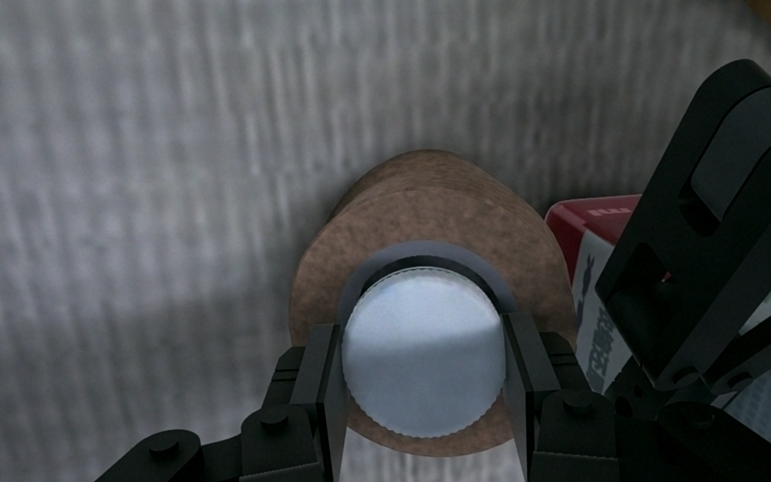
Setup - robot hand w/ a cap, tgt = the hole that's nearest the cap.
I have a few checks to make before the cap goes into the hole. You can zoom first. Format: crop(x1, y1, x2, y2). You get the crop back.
crop(310, 182, 610, 482)
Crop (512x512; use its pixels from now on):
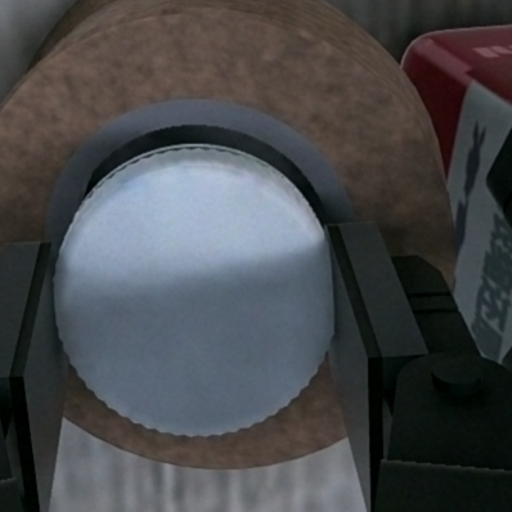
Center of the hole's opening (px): (199, 252)
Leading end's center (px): (195, 276)
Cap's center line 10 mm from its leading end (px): (195, 295)
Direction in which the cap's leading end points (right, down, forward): [0.05, -0.12, 0.99]
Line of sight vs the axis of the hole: 24°
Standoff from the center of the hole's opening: 9.0 mm
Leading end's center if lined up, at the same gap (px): (191, 276)
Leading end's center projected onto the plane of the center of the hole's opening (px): (203, 251)
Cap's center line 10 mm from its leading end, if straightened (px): (185, 306)
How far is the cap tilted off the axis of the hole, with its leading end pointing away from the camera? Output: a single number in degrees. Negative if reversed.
11
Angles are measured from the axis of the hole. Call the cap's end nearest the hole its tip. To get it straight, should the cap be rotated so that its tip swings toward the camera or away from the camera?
Toward the camera
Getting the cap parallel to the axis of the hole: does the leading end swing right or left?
Right
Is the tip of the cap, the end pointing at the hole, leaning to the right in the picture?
No
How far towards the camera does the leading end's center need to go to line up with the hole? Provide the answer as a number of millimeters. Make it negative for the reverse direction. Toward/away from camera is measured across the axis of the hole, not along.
-0.2
